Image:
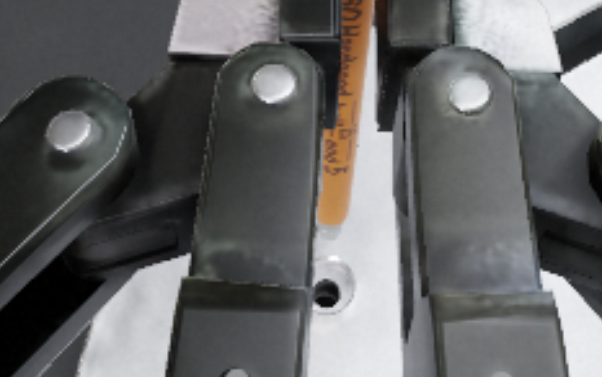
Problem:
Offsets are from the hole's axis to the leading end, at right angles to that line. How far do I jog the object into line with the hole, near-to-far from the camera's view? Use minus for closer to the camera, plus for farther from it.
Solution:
-5.0 mm

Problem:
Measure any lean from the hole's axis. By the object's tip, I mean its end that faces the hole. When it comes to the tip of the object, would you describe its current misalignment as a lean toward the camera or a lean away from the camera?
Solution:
Toward
